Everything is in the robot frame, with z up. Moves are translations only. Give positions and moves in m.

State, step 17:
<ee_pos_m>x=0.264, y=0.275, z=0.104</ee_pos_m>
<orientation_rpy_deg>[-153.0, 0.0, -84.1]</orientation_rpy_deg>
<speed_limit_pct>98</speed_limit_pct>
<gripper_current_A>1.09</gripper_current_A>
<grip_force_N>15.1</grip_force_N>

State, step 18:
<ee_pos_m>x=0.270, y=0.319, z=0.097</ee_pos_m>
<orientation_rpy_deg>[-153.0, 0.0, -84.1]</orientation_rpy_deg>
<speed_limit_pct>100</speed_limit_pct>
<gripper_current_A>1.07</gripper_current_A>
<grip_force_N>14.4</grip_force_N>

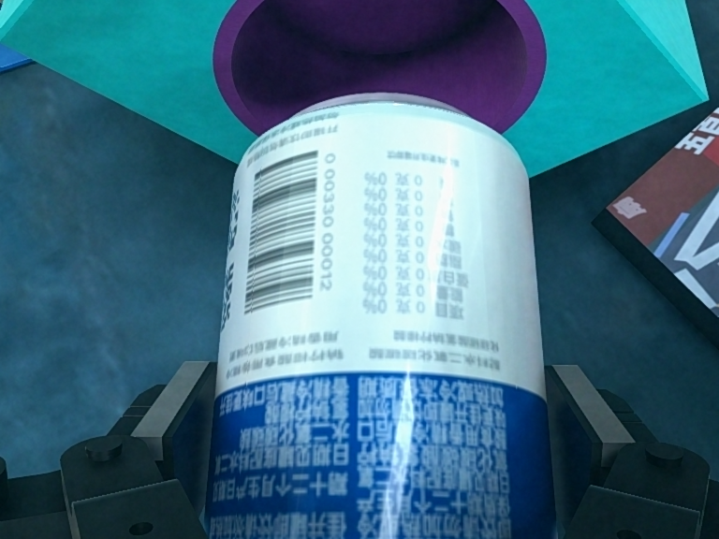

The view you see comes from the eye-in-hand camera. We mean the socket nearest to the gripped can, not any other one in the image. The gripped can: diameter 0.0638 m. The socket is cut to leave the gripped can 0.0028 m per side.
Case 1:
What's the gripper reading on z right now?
0.097 m
